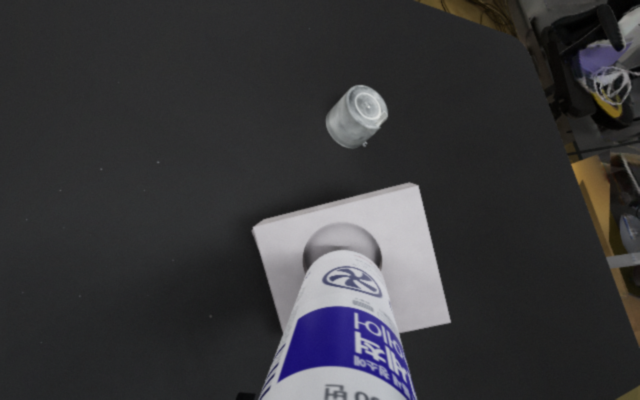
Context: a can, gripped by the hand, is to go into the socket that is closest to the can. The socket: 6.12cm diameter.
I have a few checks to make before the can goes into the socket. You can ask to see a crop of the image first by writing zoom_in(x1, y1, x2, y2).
zoom_in(230, 160, 470, 400)
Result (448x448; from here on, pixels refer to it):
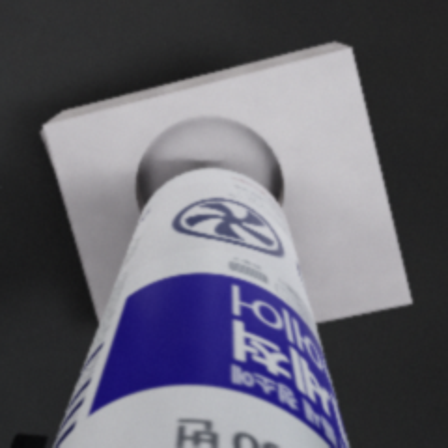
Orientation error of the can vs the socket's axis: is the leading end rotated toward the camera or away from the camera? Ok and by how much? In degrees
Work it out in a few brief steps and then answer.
If it were straight, the can would be seen about 21° from end-on
It's seen about 22° from end-on
Its back end leans 22 - 21 = 1° away from the camera, so its leading end points toward the camera
=> toward, 1 degree
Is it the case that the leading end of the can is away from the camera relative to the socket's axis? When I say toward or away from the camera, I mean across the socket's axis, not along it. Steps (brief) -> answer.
Leading end at (213, 237), socket at (209, 189)
Gap along the axis ≈ 8.9 mm
Pushed straight in, it lands at (213, 229)
Its miss has a component of 40.1 px away from the camera
Scale that way ≈ 2.34 px/mm
Offset = 40.1 / 2.34 = 17.1 mm
=> yes
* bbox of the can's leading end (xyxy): [141, 167, 286, 306]
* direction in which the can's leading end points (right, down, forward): [0.09, -0.13, 0.99]
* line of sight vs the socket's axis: 17 degrees
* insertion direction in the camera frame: [0.09, -0.12, 0.99]
